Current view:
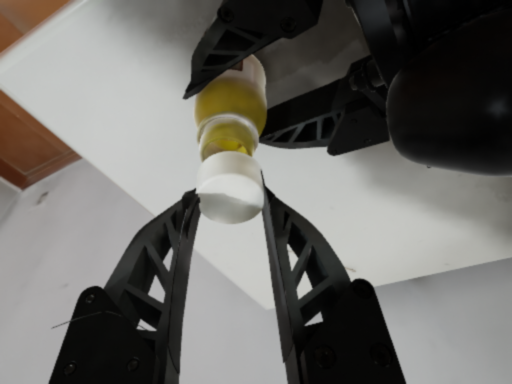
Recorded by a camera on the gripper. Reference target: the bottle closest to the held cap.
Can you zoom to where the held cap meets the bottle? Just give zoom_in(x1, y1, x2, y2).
zoom_in(170, 110, 300, 240)
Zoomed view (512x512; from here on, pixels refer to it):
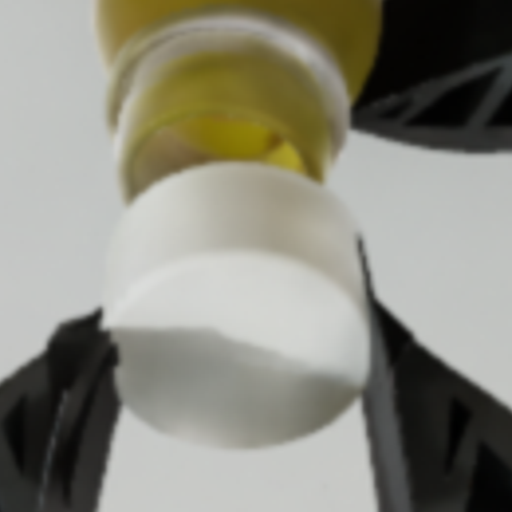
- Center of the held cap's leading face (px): (239, 266)
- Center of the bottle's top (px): (225, 194)
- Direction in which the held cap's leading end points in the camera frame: [-0.06, -0.68, 0.73]
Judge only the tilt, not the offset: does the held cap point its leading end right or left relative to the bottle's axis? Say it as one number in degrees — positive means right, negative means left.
-3
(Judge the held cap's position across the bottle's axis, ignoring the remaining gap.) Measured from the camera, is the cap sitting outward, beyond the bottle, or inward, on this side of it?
Outward
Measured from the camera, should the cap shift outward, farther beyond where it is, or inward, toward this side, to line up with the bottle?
Inward
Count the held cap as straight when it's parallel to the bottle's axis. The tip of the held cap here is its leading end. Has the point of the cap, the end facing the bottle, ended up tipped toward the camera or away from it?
Away from it
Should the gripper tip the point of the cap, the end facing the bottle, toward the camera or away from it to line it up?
Toward the camera
